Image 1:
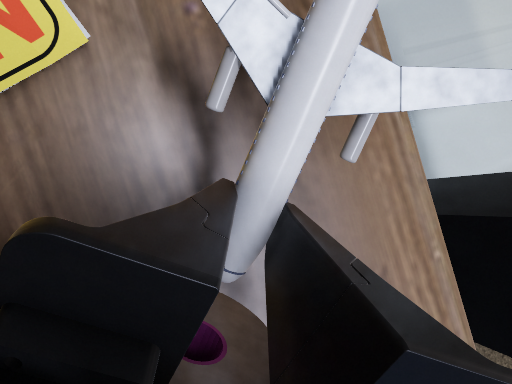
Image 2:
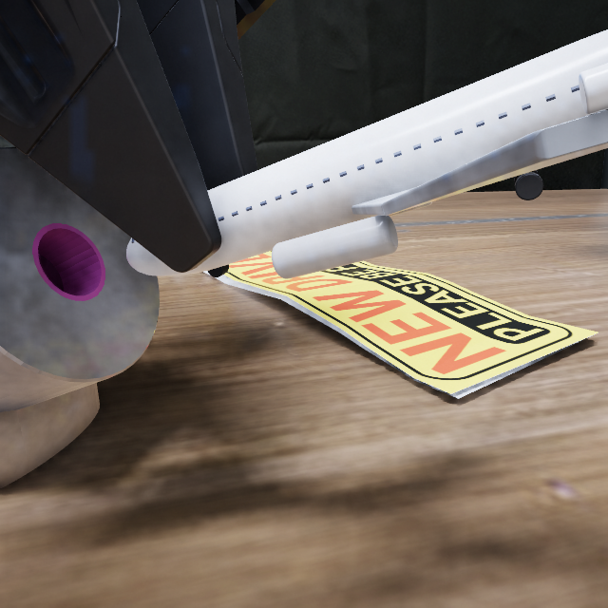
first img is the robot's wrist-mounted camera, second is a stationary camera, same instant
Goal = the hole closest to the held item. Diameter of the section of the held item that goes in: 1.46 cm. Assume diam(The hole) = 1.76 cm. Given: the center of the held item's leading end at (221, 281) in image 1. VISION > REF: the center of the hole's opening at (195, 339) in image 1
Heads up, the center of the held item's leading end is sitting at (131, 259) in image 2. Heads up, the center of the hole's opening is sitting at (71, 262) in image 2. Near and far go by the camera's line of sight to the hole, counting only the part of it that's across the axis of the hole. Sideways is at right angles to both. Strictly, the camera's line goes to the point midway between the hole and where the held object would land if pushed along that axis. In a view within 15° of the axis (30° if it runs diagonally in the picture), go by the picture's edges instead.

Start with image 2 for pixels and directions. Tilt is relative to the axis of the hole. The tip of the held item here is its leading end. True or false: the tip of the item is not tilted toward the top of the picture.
False
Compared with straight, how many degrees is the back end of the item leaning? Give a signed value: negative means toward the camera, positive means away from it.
-2°
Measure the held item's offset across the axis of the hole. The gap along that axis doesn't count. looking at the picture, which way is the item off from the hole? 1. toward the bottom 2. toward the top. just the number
1
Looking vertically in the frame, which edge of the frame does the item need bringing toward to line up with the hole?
The top edge
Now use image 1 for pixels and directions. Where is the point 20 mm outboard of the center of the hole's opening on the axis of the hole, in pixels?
(217, 287)
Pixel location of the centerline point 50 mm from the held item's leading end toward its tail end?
(286, 129)
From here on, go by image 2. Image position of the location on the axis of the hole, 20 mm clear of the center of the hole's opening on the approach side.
(129, 232)
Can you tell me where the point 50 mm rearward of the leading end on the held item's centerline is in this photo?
(327, 192)
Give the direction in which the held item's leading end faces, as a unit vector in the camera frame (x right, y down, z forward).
[-0.88, 0.21, 0.43]
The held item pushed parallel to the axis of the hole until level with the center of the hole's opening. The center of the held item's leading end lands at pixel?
(77, 285)
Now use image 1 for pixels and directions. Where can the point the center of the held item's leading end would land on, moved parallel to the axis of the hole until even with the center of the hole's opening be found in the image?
(201, 328)
